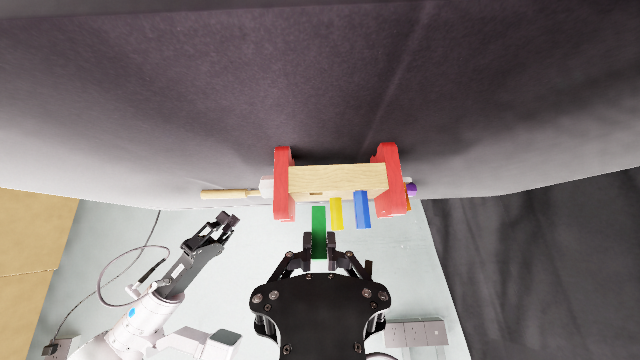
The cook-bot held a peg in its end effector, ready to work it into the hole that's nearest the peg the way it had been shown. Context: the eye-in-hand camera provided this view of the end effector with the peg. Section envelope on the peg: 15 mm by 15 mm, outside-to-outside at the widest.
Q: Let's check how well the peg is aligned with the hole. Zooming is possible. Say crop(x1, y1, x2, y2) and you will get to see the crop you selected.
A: crop(280, 170, 380, 270)
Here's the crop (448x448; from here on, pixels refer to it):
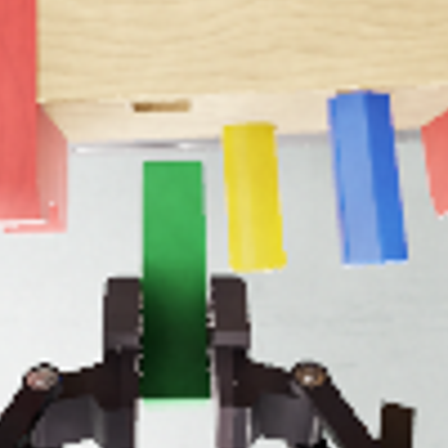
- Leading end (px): [172, 170]
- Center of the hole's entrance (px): [160, 107]
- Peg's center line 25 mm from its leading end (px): [174, 271]
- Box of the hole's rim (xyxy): [128, 99, 191, 114]
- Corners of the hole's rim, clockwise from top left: [128, 102], [191, 99], [190, 112], [131, 114]
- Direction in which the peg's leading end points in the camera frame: [-0.02, -0.86, 0.51]
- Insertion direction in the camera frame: [-0.04, -0.96, 0.28]
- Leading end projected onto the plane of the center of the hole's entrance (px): [170, 107]

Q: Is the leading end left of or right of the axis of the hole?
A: Right

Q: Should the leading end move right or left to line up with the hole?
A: Left

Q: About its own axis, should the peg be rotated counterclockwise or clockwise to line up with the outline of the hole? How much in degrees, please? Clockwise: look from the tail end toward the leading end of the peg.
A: Can't tell exactly from this view: probably between 18° clockwise and 17° counterclockwise. I'd look again from closer, or from another side.

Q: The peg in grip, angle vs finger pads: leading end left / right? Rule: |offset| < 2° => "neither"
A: neither

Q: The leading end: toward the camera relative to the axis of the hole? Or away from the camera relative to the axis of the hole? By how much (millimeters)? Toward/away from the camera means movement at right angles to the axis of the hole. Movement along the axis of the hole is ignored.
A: Unclear from this view: probably between 8.0 mm toward and 15.0 mm away. I'd look again from closer, or from another side.

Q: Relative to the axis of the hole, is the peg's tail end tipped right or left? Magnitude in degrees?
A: Left, 2°

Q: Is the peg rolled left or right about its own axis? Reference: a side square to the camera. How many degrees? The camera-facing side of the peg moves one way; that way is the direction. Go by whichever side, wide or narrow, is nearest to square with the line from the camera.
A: Hard to tell from this view: somewhere between 13° left and 22° right. A closer look or another angle would help.

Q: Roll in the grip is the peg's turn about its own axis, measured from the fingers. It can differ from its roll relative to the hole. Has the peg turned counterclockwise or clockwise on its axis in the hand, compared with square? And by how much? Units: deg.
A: Unclear from this view: somewhere between 26° clockwise and 9° counterclockwise. A closer look or another angle would help.

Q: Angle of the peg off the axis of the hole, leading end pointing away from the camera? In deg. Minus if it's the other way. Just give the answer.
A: 14
